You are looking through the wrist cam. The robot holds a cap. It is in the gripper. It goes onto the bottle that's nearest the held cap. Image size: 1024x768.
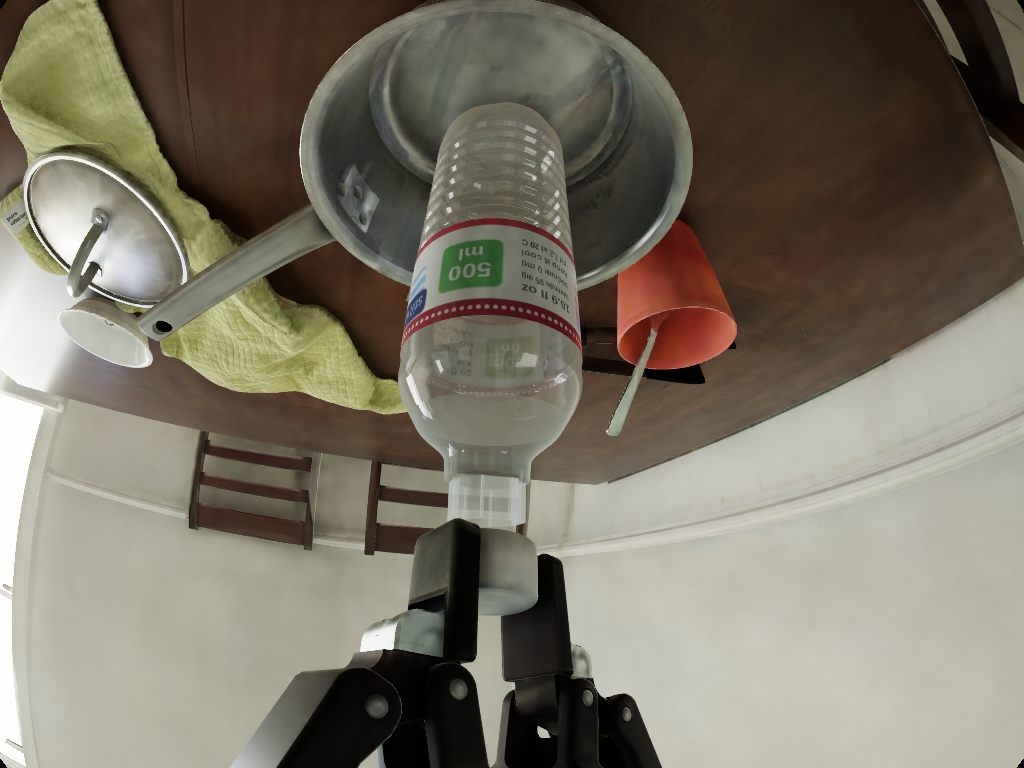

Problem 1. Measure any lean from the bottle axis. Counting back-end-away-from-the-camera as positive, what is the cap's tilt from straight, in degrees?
-21 degrees
